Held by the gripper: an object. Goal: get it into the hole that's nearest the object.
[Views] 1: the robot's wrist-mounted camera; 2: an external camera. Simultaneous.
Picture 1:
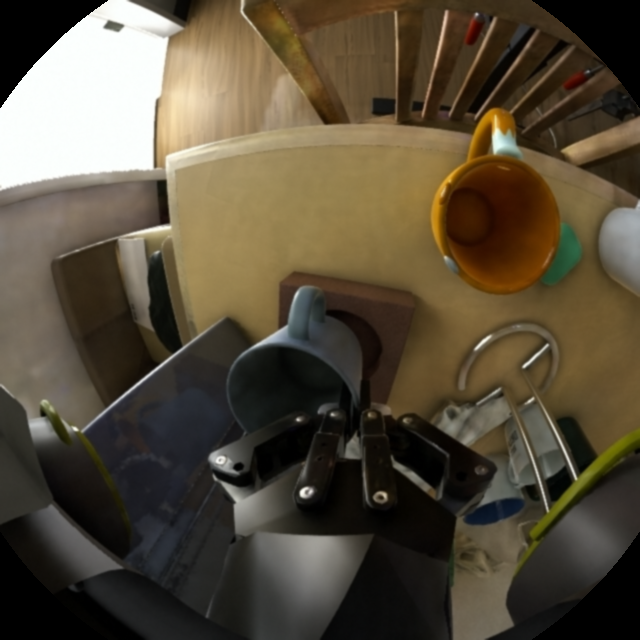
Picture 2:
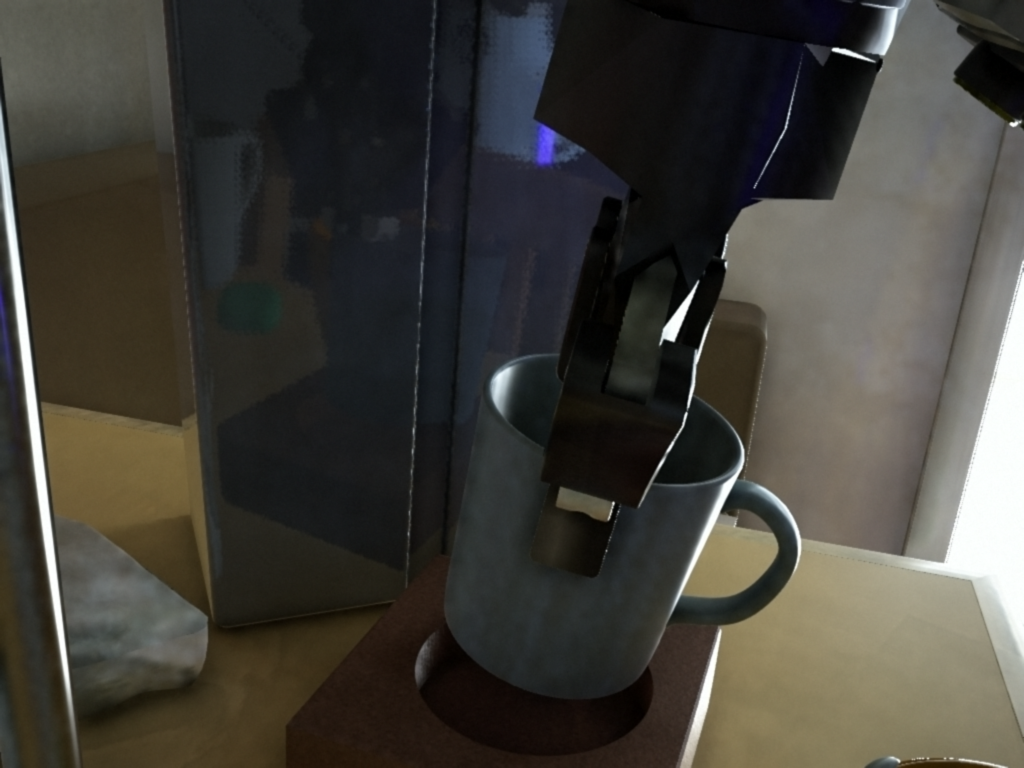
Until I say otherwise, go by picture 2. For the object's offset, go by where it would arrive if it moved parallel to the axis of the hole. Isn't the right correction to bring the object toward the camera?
Yes
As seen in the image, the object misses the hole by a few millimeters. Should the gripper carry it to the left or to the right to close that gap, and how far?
To the left, 3 mm
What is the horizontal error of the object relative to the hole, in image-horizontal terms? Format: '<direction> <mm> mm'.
right 3 mm
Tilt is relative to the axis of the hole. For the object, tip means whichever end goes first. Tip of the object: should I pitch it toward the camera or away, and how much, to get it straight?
Toward, 4°
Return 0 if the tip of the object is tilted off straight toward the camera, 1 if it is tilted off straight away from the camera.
1
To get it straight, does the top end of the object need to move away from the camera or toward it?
Away
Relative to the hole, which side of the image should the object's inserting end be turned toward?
Right
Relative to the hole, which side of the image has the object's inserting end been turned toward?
Left
